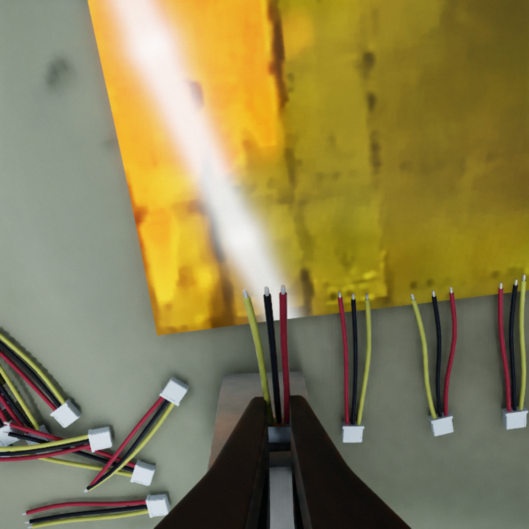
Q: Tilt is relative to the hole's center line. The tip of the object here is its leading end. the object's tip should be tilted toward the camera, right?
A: yes

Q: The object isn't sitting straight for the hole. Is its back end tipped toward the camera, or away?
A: Toward

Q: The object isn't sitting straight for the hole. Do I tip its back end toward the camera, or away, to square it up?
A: Away

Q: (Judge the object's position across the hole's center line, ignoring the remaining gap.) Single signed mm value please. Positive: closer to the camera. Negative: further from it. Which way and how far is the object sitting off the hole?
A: 1.9

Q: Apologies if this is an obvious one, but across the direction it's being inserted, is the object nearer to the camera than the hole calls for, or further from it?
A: nearer
